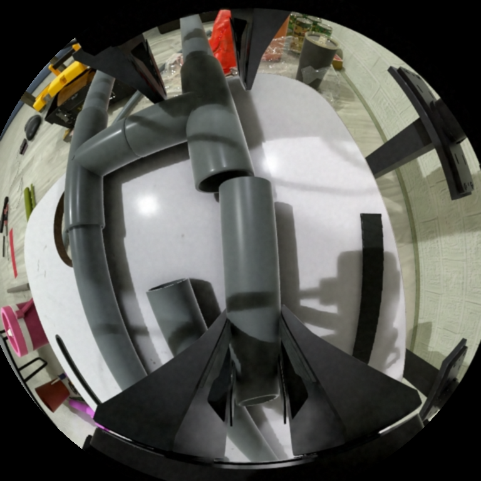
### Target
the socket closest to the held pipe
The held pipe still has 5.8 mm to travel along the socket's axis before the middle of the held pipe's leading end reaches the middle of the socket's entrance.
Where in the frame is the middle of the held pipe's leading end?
(245, 186)
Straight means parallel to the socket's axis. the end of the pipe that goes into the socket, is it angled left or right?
right
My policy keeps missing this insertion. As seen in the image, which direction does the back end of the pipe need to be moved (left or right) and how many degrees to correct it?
Right, 9 degrees
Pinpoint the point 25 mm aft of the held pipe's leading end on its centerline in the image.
(249, 236)
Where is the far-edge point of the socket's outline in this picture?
(228, 189)
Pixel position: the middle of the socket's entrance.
(225, 182)
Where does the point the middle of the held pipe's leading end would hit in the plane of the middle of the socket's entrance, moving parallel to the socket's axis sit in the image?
(242, 176)
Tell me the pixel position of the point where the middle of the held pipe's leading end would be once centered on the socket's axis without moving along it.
(227, 192)
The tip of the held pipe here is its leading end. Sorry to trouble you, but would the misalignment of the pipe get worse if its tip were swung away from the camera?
Yes
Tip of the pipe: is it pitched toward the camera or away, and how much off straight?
Away, 3°
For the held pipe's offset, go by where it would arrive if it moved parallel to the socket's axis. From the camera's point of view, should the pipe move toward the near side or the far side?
Toward the far side.
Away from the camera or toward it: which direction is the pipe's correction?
Away from the camera.
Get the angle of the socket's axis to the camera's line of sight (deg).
70
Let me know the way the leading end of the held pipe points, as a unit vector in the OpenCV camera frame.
[-0.06, -1.00, 0.07]
